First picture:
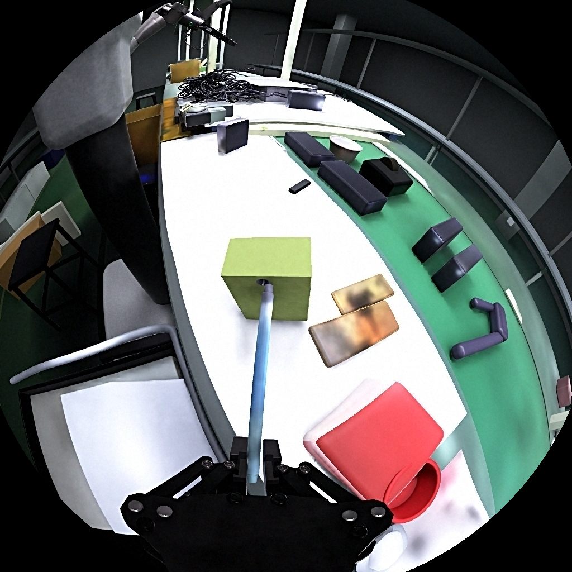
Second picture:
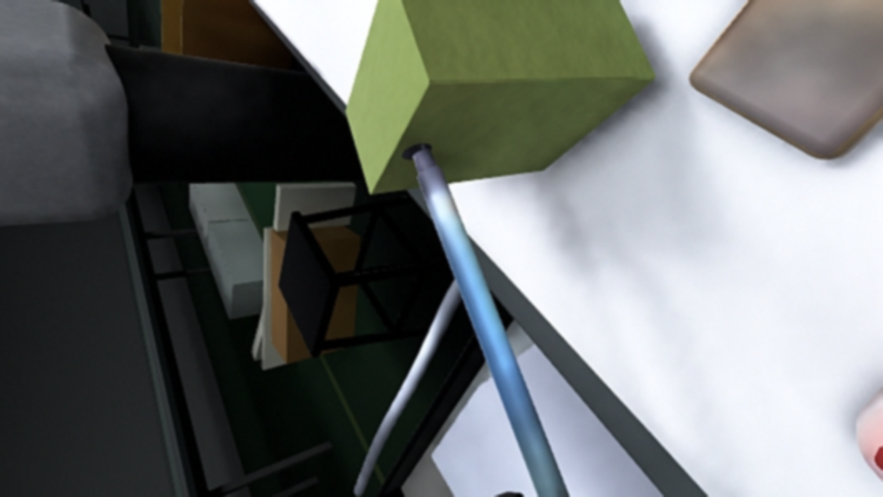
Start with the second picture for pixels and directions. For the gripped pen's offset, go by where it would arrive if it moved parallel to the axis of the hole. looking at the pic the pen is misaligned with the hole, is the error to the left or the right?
to the right
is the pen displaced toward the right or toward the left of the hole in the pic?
toward the right
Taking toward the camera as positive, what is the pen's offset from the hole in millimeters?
4.4 mm
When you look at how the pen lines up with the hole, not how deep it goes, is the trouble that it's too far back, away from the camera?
No
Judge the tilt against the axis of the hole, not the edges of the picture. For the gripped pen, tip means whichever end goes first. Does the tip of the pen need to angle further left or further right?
Further right
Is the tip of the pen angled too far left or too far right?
Too far left
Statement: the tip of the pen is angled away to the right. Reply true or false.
false
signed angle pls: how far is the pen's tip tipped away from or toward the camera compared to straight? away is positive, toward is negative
-3°
